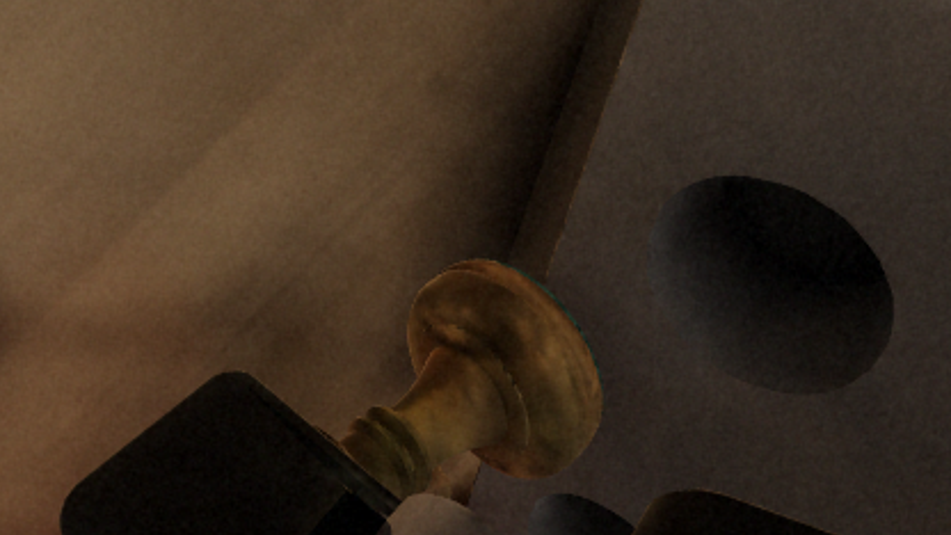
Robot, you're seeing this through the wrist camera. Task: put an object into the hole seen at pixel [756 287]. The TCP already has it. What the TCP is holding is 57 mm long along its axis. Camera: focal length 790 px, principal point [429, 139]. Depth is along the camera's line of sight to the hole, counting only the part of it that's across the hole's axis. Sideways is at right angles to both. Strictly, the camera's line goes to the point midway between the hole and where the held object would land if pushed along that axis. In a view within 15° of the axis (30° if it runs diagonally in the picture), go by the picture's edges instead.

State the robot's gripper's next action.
Swing the object's back end 5 degrees right and 4 degrees closer to the camera, pivoting on its leading end. Shift the object 18.9 mm right and 22.2 mm closer to the camera. Then guide it straight in.
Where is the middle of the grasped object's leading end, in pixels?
[519, 351]
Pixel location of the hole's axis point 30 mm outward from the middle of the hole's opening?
[674, 405]
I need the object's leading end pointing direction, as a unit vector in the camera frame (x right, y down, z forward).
[0.70, -0.32, 0.64]
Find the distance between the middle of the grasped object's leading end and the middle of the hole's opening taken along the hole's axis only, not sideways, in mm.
20.5 mm
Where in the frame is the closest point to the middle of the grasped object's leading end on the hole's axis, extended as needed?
[704, 362]
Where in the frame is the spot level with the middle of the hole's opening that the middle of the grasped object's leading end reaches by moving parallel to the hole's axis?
[584, 288]
